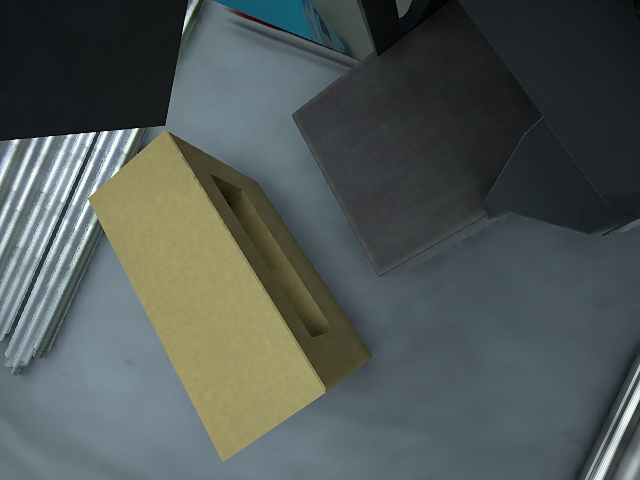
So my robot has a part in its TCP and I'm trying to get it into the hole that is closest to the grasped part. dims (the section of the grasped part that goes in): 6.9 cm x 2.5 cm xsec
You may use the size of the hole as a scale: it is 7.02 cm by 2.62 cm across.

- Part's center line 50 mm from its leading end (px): (464, 117)
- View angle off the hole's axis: 74°
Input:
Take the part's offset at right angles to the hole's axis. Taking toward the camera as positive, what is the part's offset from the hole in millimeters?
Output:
-8.9 mm
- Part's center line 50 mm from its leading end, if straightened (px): (455, 111)
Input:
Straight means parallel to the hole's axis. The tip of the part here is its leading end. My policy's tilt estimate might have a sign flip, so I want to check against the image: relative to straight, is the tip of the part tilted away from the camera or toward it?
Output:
The tip is tilted away from the camera.
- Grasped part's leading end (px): (344, 196)
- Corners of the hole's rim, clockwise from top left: (208, 172), (242, 189), (333, 331), (311, 337)
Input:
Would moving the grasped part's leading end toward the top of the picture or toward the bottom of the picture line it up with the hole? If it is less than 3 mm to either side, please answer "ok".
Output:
ok
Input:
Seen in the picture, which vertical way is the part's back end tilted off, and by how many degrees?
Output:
Down, 4°
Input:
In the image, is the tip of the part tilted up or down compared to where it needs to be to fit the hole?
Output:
up
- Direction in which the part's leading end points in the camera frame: [-0.80, 0.51, 0.33]
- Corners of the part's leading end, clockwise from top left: (290, 114), (318, 134), (396, 276), (377, 277)
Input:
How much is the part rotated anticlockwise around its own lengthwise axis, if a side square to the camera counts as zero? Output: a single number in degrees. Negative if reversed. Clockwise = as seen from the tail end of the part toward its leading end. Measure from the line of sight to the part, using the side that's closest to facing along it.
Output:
-20
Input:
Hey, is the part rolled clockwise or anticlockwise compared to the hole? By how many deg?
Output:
Clockwise, 1°
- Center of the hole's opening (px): (272, 253)
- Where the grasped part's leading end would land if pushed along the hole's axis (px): (276, 248)
